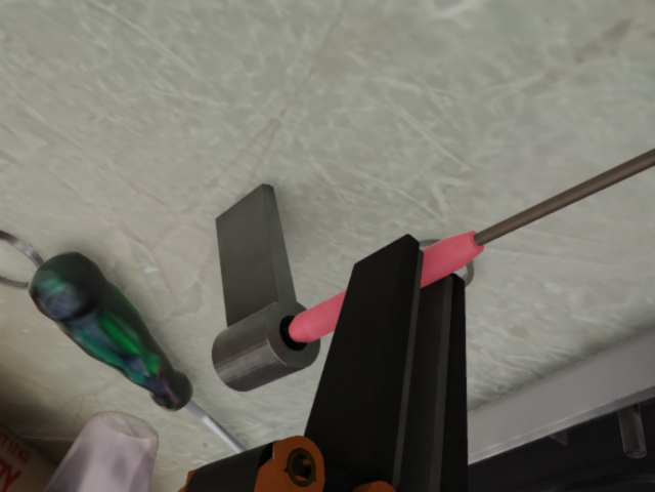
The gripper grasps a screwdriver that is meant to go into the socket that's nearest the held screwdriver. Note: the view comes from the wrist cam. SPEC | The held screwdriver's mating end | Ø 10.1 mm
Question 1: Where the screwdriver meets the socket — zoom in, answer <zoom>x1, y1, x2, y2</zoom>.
<zoom>230, 280, 360, 410</zoom>
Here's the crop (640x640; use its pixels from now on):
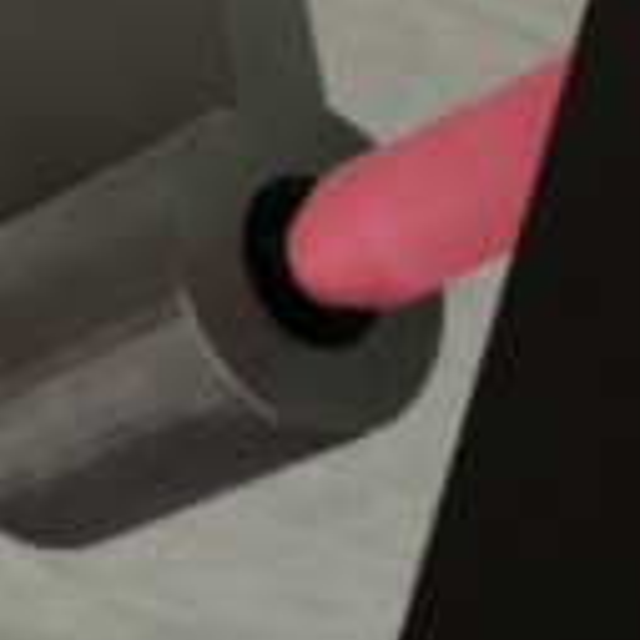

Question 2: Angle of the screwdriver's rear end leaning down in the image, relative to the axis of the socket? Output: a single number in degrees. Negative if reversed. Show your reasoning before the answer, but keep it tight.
Leading end at (326, 257)
10 mm back along its center line: (426, 209)
If it were straight, that would be at (425, 210)
The difference has a component of 0.5 px up in the image
At about 15.59 px/mm, that's 0.5 / 15.59 = 0.0 mm
Its rear end leans asin(0.0 / 10) = 0° that way
Final answer: 0

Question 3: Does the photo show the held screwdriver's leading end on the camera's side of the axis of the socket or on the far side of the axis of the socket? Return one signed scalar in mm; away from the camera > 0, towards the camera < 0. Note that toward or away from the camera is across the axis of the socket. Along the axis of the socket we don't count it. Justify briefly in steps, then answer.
Leading end at (326, 257), socket at (314, 261)
Gap along the axis ≈ 5.9 mm
Pushed straight in, it lands at (270, 284)
Its miss has a component of 50.0 px towards the camera
Scale that way ≈ 10.54 px/mm
Offset = 50.0 / 10.54 = 4.7 mm
Final answer: -4.7
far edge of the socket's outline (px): (373, 233)
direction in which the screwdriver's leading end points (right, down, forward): [-0.68, 0.40, 0.62]
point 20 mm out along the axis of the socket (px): (511, 168)
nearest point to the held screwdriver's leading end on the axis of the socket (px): (370, 235)
